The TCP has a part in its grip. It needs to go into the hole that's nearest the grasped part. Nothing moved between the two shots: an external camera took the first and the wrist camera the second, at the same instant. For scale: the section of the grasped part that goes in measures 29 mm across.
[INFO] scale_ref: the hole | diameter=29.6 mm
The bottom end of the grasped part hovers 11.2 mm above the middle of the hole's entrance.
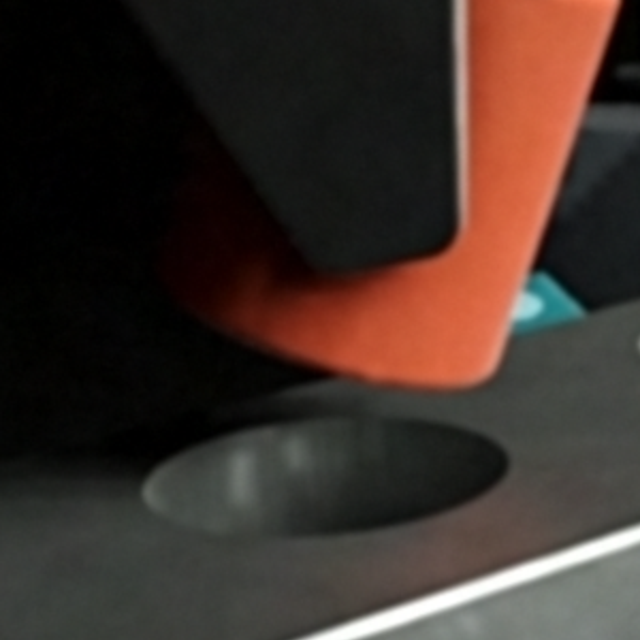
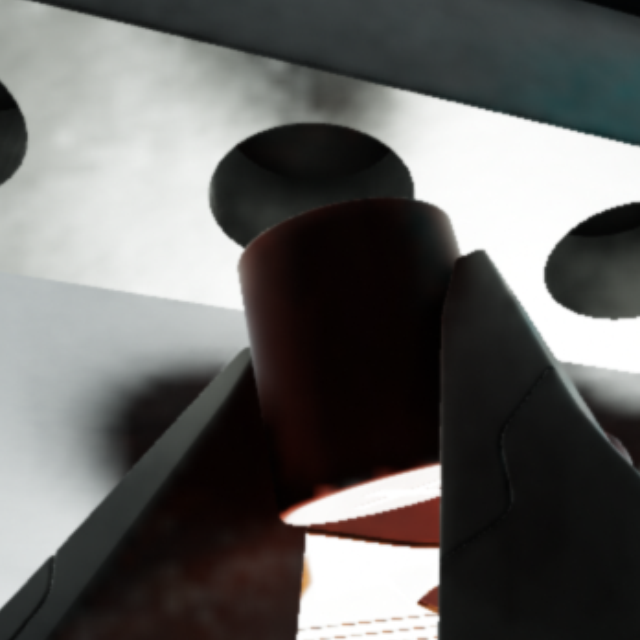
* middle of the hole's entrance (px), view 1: (326, 472)
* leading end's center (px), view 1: (325, 320)
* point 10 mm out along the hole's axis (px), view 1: (316, 352)
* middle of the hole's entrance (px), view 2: (312, 200)
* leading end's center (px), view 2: (345, 244)
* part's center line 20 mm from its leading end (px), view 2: (378, 391)
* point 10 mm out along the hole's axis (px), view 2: (311, 252)
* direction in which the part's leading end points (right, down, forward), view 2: [-0.24, -0.85, 0.46]
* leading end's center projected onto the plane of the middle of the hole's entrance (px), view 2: (345, 185)
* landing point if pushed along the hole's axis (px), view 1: (336, 451)
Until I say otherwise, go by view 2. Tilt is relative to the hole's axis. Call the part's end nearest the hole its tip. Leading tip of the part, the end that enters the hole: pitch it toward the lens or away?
Away
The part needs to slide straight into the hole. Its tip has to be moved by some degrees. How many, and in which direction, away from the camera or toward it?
19 degrees, away from the camera.
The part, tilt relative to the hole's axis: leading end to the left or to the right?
left
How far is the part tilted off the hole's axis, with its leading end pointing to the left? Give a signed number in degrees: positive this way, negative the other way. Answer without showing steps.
12
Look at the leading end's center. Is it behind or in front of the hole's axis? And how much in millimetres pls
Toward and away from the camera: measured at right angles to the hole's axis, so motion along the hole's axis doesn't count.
in front, 3.0 mm
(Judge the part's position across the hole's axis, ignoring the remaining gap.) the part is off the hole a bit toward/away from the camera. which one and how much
toward, 3.0 mm
